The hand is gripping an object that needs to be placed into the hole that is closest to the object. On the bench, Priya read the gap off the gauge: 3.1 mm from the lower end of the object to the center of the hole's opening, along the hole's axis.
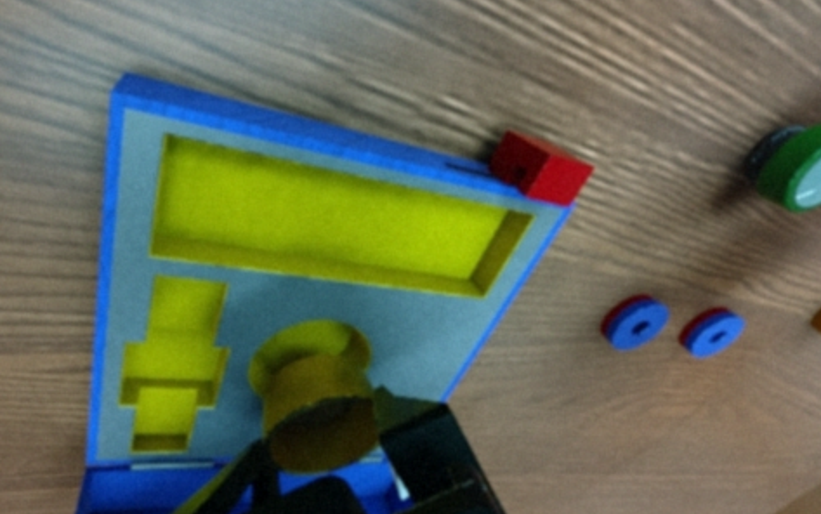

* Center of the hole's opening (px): x=312, y=367
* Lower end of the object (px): x=315, y=389
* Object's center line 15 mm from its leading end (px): x=322, y=416
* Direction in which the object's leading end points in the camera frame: [-0.22, -0.56, 0.80]
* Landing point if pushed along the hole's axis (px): x=314, y=384
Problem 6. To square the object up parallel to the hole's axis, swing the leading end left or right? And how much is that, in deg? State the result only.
1 degree right
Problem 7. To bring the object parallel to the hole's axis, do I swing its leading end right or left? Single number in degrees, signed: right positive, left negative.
1
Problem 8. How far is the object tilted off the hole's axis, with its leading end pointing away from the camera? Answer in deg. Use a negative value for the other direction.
-1
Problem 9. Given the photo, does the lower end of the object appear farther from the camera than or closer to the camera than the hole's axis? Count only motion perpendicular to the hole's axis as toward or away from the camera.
Farther
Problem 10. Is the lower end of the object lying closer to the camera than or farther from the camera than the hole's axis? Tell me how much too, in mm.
12.6 mm farther
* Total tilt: 1 degree
